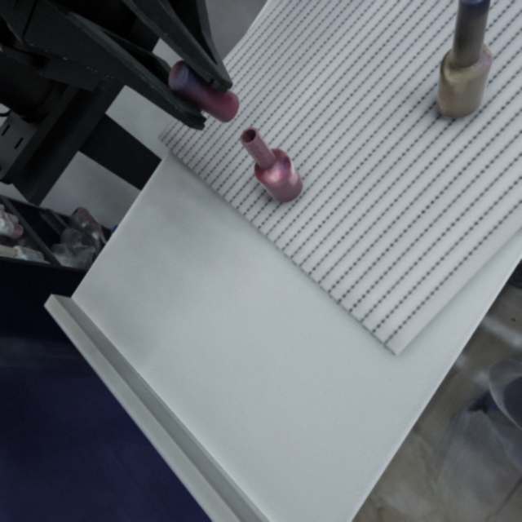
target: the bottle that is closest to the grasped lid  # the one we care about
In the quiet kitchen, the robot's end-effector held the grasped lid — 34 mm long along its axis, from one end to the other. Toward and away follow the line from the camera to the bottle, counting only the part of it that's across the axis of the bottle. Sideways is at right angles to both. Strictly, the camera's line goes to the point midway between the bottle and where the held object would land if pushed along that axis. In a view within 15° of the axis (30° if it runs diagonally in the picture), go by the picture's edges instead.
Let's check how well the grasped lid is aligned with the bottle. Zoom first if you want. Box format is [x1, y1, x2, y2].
[130, 10, 280, 160]
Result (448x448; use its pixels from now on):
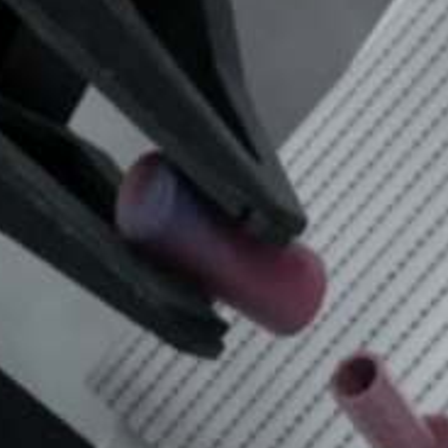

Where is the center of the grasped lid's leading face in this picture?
[295, 294]

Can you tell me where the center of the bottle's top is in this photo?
[356, 376]

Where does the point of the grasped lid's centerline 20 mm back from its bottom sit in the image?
[209, 239]

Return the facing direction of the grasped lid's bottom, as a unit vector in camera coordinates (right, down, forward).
[0.62, 0.09, 0.78]

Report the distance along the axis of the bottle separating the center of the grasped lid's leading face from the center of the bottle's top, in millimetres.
27

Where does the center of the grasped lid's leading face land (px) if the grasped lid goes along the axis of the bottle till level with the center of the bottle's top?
[361, 385]

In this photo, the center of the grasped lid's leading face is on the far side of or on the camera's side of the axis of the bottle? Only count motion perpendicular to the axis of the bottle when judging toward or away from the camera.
Camera's side

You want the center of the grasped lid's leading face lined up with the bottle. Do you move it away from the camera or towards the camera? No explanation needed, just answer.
Away

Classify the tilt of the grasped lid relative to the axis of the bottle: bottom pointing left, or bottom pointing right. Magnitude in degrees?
17° right

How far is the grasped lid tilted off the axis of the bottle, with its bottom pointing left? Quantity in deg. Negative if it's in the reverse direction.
-17
